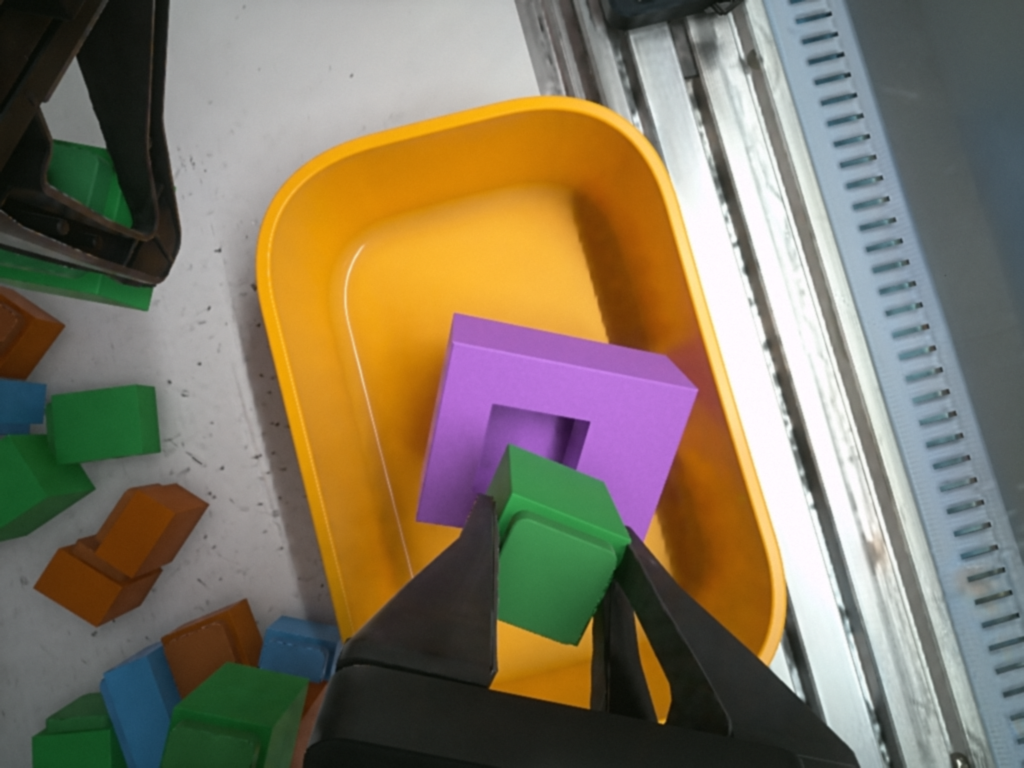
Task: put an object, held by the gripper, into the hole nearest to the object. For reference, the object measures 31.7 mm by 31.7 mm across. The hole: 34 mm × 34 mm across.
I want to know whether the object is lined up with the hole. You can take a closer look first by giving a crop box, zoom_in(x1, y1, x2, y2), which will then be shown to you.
zoom_in(360, 310, 710, 660)
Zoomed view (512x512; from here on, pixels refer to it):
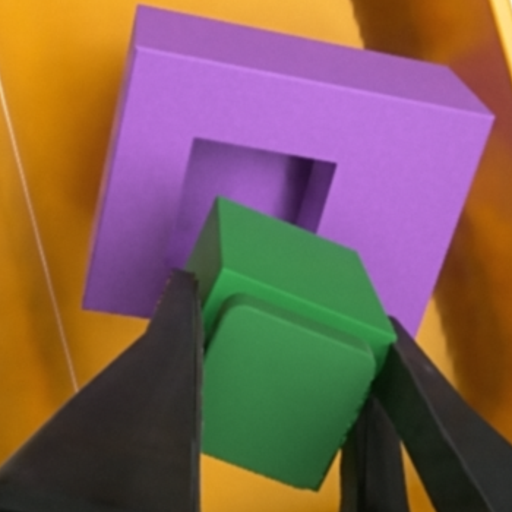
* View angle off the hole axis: 28.7°
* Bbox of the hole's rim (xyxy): [163, 136, 337, 287]
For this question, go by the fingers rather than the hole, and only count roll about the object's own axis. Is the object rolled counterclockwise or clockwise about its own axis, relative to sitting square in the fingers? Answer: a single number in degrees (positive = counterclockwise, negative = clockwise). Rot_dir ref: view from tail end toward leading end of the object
-9.3
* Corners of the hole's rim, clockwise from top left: [193, 136], [337, 163], [300, 287], [163, 265]
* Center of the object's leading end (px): [256, 289]
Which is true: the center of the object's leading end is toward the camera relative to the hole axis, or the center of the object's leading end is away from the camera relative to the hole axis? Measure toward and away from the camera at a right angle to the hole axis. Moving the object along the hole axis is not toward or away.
Away
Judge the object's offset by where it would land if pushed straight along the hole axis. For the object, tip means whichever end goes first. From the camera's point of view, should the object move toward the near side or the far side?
Toward the near side.
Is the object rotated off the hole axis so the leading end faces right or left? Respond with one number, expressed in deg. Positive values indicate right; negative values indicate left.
1.0
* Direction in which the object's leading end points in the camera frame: [-0.03, -0.22, 0.98]
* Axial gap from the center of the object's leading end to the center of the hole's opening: 26.8 mm
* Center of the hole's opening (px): [249, 215]
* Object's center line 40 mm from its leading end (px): [272, 390]
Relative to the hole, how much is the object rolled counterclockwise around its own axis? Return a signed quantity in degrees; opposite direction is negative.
-10.8
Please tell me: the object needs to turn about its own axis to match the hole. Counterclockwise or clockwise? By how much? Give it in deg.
Counterclockwise, 10.8°
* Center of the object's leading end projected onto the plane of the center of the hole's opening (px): [244, 227]
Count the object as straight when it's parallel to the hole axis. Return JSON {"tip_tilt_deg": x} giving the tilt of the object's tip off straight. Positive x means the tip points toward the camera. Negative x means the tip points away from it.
{"tip_tilt_deg": -9.2}
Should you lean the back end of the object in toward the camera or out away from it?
away
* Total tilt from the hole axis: 9.3°
